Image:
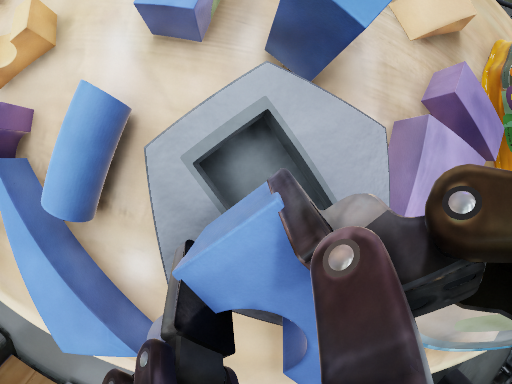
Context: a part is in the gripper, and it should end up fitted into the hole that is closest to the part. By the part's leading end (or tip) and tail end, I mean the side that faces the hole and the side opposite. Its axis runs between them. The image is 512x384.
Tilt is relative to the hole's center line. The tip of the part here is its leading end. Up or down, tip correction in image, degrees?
Down 6°
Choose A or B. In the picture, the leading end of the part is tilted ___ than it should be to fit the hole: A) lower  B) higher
B
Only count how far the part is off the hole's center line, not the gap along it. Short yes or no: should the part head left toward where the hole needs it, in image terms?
Yes
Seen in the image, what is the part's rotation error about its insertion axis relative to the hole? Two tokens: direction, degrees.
anticlockwise 2
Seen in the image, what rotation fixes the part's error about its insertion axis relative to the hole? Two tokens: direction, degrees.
clockwise 2
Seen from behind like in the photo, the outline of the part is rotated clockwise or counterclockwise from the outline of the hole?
counterclockwise
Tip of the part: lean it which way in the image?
Left
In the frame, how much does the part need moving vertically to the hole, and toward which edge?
25.6 mm, toward the top edge
